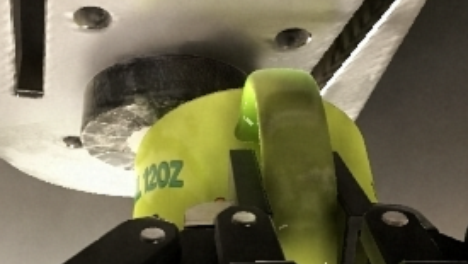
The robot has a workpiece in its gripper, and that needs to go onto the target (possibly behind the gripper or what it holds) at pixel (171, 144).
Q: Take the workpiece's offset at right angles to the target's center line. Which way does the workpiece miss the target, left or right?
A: right

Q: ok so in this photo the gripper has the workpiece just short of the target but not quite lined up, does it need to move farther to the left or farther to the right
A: farther to the left

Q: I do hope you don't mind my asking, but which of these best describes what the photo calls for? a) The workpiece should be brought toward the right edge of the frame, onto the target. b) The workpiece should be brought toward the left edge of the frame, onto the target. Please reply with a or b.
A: b

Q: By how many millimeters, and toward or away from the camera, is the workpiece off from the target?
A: 4.6 mm toward the camera.

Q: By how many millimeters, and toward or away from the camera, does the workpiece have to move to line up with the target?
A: 4.6 mm away from the camera.

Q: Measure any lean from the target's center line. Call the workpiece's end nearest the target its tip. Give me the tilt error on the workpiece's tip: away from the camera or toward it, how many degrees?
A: Away from the camera, 14°

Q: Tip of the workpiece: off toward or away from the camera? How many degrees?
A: Away, 14°
